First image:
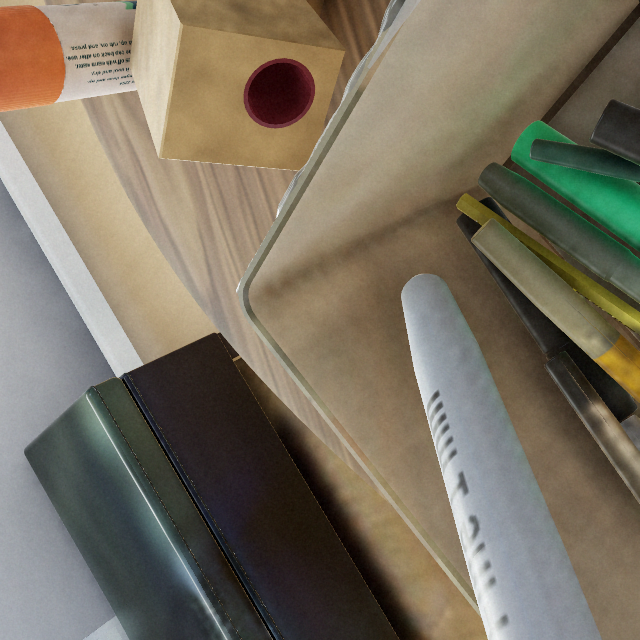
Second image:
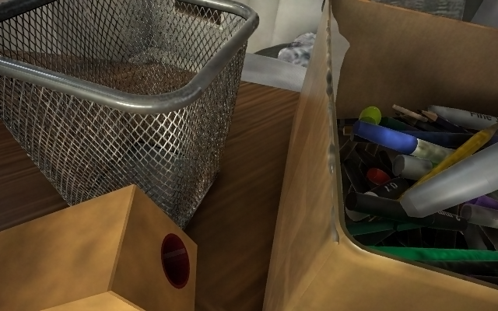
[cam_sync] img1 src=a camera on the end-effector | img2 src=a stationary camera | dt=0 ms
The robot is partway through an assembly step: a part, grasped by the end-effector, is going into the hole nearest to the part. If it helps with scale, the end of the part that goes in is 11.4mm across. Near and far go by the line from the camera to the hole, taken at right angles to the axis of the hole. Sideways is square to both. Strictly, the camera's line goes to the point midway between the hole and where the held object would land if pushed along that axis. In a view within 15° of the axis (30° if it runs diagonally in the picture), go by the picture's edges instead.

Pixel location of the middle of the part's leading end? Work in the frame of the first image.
(421,284)
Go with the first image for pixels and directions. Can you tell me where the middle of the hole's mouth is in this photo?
(279,94)
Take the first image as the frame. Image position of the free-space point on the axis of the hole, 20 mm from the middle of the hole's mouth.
(302,132)
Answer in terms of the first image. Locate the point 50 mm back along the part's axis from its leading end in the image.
(494,494)
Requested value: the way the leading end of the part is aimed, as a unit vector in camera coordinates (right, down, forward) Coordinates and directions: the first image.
[-0.09, -0.60, 0.80]
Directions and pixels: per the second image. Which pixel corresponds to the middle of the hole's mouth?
(176,260)
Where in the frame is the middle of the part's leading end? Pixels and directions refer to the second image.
(403,209)
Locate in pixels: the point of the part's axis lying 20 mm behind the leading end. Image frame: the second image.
(471,178)
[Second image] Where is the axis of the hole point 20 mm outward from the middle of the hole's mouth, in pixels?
(229,244)
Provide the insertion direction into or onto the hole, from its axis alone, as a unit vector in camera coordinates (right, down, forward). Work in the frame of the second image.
[-0.92, 0.32, 0.20]
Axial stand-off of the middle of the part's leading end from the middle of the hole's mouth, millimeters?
75.4 mm
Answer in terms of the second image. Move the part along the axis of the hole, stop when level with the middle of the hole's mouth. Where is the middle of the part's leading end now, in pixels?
(185,270)
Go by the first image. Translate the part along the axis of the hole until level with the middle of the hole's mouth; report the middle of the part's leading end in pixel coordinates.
(303,100)
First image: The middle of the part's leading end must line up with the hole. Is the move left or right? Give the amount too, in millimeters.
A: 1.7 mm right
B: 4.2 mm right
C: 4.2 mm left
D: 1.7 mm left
C
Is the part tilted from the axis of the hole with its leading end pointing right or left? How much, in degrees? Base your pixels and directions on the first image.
Right, 8 deg
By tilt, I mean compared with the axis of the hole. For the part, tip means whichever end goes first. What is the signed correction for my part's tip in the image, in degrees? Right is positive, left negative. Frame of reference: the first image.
-8°
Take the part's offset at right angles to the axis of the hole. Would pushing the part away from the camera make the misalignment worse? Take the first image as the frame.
Yes
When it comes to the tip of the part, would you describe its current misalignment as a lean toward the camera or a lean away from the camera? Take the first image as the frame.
Away
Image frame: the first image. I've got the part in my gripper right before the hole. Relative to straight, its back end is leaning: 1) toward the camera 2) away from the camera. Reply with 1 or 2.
1
